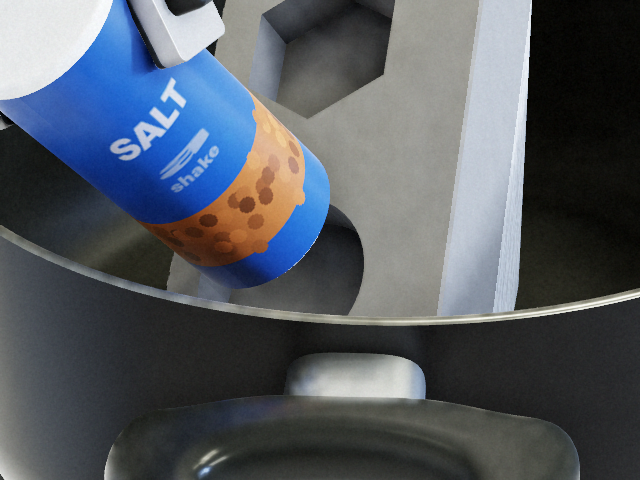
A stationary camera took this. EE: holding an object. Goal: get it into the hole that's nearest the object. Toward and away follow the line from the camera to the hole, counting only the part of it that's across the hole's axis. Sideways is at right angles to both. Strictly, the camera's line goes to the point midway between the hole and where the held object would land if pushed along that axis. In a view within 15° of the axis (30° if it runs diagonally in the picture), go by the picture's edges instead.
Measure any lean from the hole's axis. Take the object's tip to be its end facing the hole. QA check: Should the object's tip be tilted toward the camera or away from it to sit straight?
The tip should be tilted 6.1° away from the camera.
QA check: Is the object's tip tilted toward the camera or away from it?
The tip is tilted 6.1° toward the camera.
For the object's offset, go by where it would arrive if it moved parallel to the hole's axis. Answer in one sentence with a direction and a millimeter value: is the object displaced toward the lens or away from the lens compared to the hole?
It is displaced 6 mm away from the lens.
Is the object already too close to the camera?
No
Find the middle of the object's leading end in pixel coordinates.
x=261, y=217
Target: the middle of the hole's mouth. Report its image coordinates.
x=279, y=279
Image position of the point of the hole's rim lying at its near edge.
x=333, y=333
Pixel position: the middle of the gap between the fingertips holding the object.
x=105, y=83
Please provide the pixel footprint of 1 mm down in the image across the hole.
4.2
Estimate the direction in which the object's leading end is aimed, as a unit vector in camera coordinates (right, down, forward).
[0.50, 0.46, 0.74]
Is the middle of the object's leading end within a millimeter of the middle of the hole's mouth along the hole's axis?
no
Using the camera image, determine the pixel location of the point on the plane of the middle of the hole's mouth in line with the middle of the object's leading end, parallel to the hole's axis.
x=285, y=241
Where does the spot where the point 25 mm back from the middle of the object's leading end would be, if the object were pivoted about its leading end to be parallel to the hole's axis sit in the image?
x=212, y=168
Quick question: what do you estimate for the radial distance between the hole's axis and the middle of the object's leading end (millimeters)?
10
